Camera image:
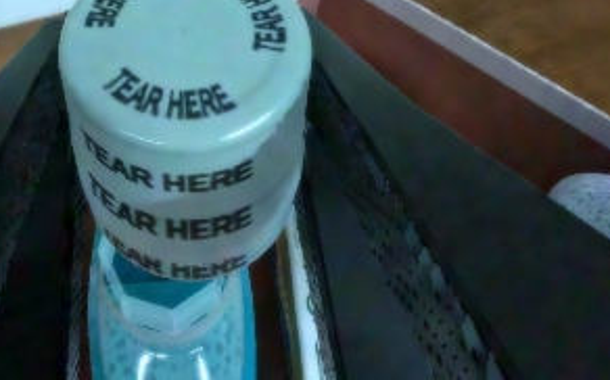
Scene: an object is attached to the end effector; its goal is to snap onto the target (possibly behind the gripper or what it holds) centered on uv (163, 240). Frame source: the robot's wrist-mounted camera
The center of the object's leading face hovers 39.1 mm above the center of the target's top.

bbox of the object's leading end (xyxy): [87, 80, 294, 284]
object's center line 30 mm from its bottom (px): x=183, y=41
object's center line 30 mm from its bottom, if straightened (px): x=185, y=56
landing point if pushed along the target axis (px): x=192, y=259
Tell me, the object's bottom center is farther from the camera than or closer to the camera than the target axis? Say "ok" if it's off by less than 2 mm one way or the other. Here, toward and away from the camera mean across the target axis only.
closer
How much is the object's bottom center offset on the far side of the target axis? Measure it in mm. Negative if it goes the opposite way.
-4
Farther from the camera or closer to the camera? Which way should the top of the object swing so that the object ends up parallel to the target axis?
closer
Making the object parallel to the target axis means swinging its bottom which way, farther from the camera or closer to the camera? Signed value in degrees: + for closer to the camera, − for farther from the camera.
-4
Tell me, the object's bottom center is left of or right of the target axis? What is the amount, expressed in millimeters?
right, 5 mm
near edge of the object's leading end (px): x=201, y=284
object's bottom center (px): x=189, y=168
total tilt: 4°
